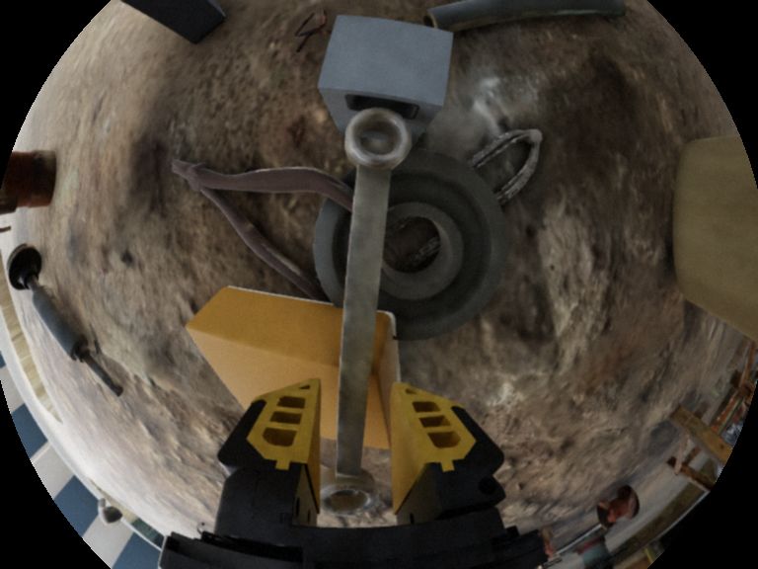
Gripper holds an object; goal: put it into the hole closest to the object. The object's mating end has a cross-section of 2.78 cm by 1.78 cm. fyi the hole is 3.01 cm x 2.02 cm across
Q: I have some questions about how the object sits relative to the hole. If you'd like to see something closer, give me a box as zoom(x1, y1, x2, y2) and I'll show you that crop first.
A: zoom(240, 50, 550, 360)
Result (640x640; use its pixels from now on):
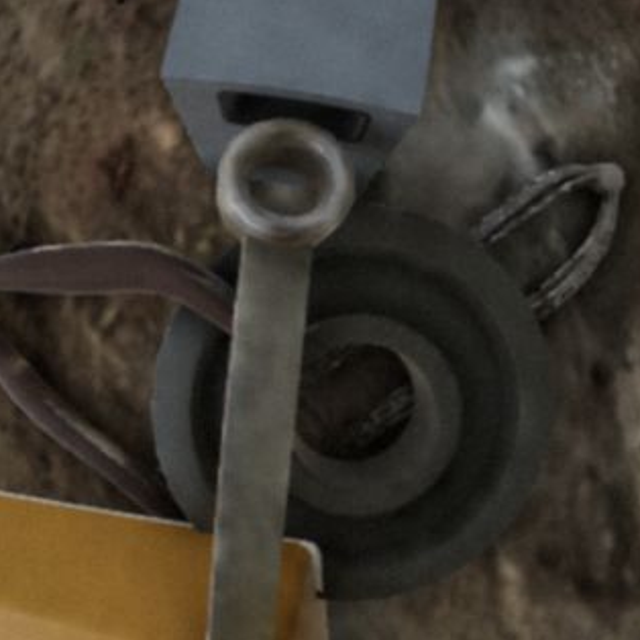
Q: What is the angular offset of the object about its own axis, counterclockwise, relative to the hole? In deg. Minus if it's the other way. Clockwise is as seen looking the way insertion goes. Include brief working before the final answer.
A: Across its leading end, its midline runs from [260, 127] to [316, 135]
Matched to the hole, that would run from [260, 129] to [316, 134]
So it's rolled about 8° clockwise
So: -8
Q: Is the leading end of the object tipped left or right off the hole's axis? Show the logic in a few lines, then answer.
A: Leading end at [288, 131]
50 mm back along its center line: [268, 353]
If it were straight, that would be at [250, 352]
The difference has a component of 17.1 px right
At about 4.78 px/mm, that's 17.1 / 4.78 = 3.6 mm
Its tail end leans asin(3.6 / 50) = 4° that way, so its leading end points left
So: Left
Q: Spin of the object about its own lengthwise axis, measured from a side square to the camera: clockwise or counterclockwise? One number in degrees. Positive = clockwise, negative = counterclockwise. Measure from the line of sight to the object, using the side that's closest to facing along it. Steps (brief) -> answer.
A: Across its leading end, its midline runs from [260, 127] to [316, 135]
Square to the camera, that would run from [260, 129] to [316, 134]
So it's rolled about 8° clockwise
So: +8
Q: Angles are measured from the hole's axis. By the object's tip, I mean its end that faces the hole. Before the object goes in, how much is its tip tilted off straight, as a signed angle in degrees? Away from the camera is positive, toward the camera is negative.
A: +8°
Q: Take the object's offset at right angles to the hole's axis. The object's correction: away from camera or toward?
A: Away from the camera.
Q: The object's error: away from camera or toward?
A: Toward the camera.
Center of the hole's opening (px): [293, 117]
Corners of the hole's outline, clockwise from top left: [222, 91], [367, 114], [354, 142], [229, 122]
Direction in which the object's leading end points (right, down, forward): [0.08, -0.99, -0.15]
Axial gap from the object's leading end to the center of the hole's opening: 4.6 mm
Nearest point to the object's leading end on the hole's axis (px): [290, 135]
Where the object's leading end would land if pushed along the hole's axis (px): [292, 112]
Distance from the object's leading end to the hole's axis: 2.6 mm
